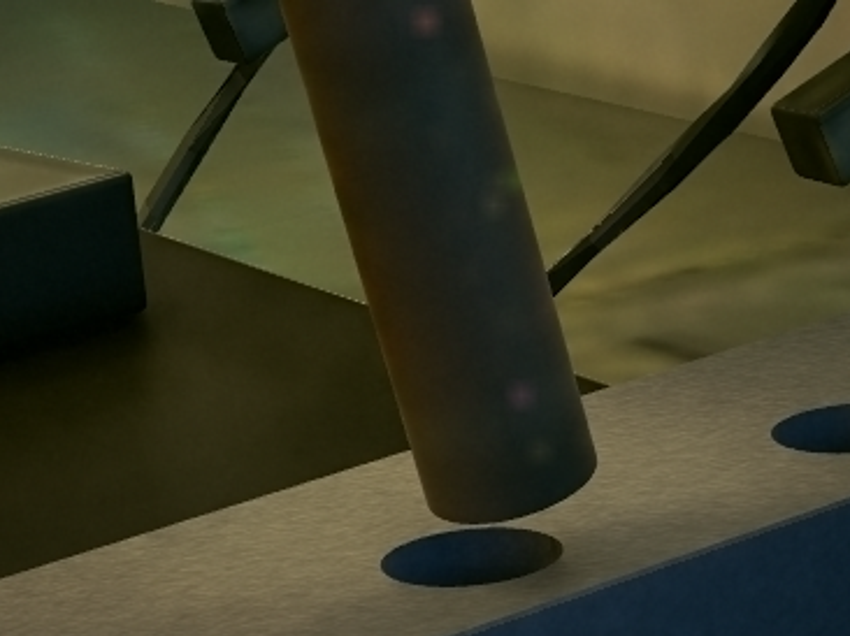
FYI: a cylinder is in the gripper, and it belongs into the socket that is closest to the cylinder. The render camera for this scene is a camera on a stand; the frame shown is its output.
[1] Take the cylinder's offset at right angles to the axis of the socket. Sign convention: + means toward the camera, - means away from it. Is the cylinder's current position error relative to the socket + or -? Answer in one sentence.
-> The error is +.

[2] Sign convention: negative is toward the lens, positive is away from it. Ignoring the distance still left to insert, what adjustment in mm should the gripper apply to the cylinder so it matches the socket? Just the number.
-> 4.8

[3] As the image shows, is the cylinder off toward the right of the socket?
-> Yes

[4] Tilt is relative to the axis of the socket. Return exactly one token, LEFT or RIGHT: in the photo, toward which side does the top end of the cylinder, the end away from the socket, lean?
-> LEFT

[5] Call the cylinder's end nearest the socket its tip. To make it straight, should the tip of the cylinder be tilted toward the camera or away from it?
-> The tip should be tilted 8° toward the camera.
